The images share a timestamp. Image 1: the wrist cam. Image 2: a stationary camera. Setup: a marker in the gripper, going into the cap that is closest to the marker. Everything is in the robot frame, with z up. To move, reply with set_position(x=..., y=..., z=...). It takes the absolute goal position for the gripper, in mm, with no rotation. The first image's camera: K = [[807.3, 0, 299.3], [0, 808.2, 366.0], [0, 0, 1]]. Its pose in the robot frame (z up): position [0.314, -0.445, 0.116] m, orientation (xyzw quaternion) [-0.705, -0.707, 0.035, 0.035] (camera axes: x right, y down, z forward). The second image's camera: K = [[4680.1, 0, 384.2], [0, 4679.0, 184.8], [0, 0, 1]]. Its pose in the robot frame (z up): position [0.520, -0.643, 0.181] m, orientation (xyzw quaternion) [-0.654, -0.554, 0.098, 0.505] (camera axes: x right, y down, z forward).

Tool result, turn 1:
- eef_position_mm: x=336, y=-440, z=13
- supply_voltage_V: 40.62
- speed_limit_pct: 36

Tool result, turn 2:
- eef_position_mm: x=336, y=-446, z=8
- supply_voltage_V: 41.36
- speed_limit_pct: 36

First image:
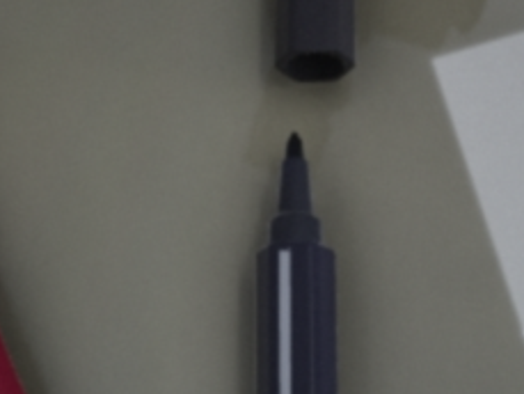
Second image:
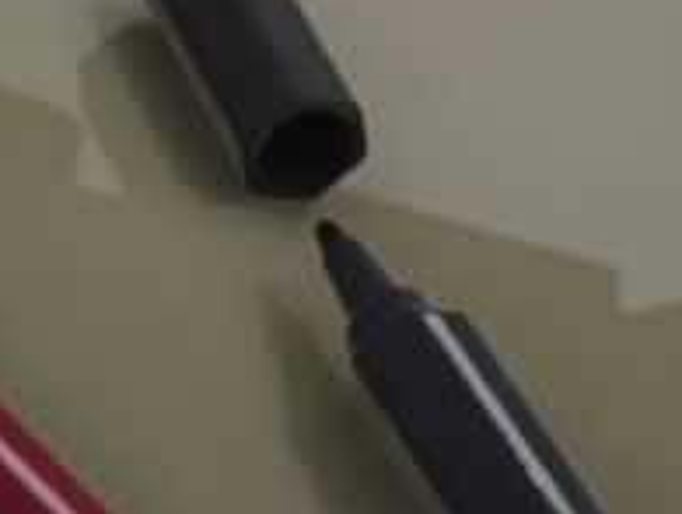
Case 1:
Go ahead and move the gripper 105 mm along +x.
set_position(x=441, y=-446, z=8)

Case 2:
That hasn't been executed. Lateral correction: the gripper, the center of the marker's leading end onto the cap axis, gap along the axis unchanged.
set_position(x=336, y=-443, z=8)

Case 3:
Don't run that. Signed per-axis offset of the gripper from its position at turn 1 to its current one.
x=0, y=-6, z=-5
